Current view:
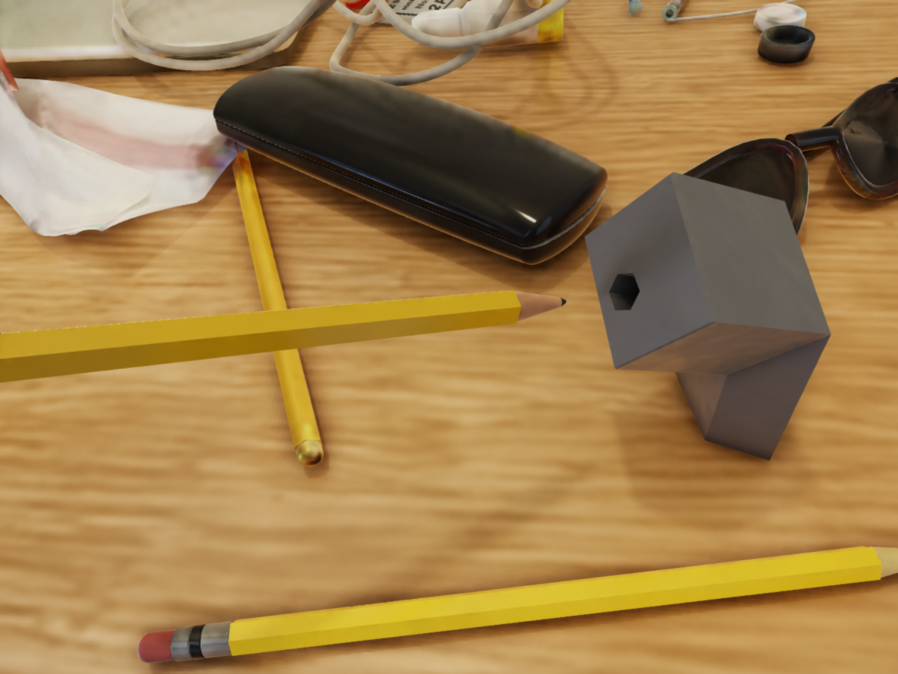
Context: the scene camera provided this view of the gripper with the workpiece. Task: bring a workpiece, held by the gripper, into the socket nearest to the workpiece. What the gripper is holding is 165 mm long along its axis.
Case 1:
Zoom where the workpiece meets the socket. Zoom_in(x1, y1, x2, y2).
zoom_in(400, 160, 670, 430)
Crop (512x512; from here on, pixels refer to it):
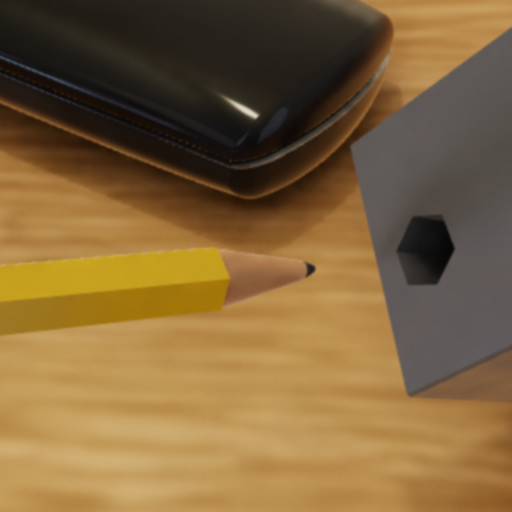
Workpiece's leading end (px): (313, 268)
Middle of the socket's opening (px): (424, 250)
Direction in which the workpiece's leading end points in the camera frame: [0.86, -0.10, 0.50]
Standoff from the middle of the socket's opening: 7.2 mm
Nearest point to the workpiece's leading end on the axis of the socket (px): (375, 243)
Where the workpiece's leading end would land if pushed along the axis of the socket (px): (362, 274)

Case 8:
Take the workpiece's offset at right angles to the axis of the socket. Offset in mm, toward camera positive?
-9.4 mm

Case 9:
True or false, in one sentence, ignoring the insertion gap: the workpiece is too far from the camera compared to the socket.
True, it is too far from the camera.

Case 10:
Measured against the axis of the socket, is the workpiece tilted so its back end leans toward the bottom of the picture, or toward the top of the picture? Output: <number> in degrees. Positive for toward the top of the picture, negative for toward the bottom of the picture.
-9
